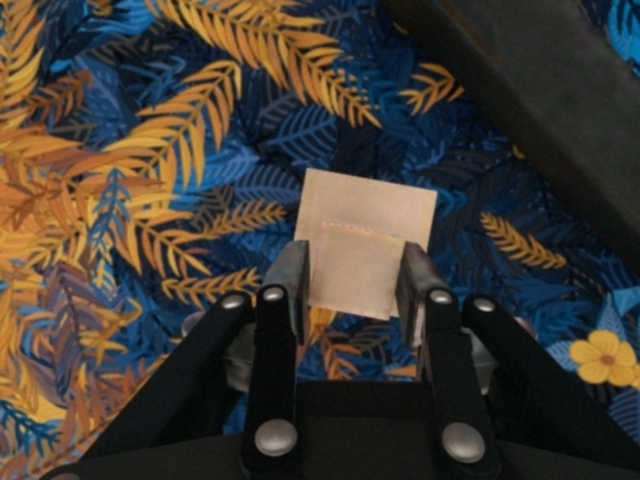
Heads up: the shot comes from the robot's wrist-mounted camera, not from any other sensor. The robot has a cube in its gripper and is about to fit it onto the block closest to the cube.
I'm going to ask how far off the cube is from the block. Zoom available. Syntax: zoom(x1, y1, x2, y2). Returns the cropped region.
zoom(250, 90, 540, 380)
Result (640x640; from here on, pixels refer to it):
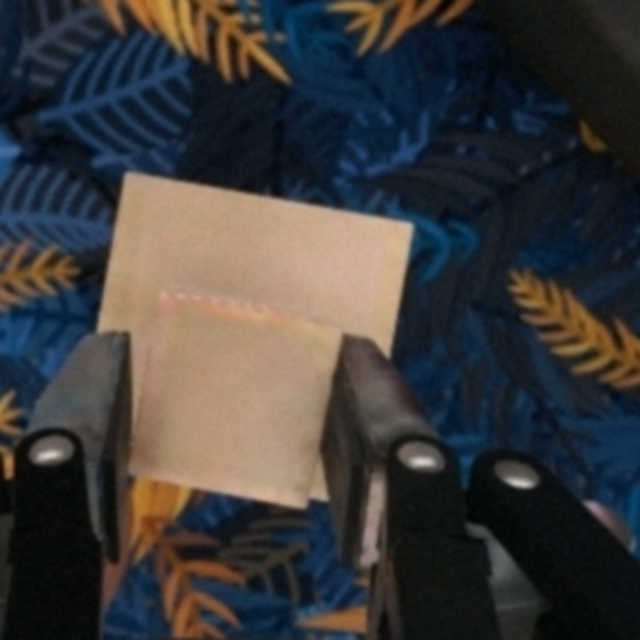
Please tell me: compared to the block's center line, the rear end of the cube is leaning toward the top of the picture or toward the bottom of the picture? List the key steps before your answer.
Leading end at [229, 374]
20 mm back along its center line: [232, 392]
If it were straight, that would be at [240, 384]
The difference has a component of 8.5 px toward the bottom of the picture
At about 5.91 px/mm, that's 8.5 / 5.91 = 1.4 mm
Its rear end leans asin(1.4 / 20) = 4° that way, so its leading end points toward the top of the picture
Final answer: Down
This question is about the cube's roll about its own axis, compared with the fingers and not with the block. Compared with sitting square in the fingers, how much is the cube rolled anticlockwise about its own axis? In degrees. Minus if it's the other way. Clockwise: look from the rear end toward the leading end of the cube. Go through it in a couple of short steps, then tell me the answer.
Across its leading end, its midline runs from [152, 360] to [307, 388]
Square in the fingers, that would run from [151, 373] to [308, 375]
So it's rolled about 10° clockwise
Final answer: -10
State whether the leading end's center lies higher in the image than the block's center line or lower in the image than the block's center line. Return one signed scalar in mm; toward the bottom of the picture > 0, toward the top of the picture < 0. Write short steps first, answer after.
Leading end at [229, 374], block at [244, 340]
Gap along the axis ≈ 14.8 mm
Pushed straight on, it lands at [223, 368]
Its miss has a component of 28.0 px toward the bottom of the picture
Scale that way ≈ 4.89 px/mm
Offset = 28.0 / 4.89 = 5.7 mm
Final answer: +5.7
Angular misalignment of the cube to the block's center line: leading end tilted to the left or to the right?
Right
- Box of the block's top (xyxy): [73, 169, 416, 508]
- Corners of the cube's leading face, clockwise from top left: [167, 282], [323, 311], [292, 465], [139, 436]
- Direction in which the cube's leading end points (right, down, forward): [0.06, -0.11, 0.99]
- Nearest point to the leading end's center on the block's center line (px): [252, 344]
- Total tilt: 6 deg
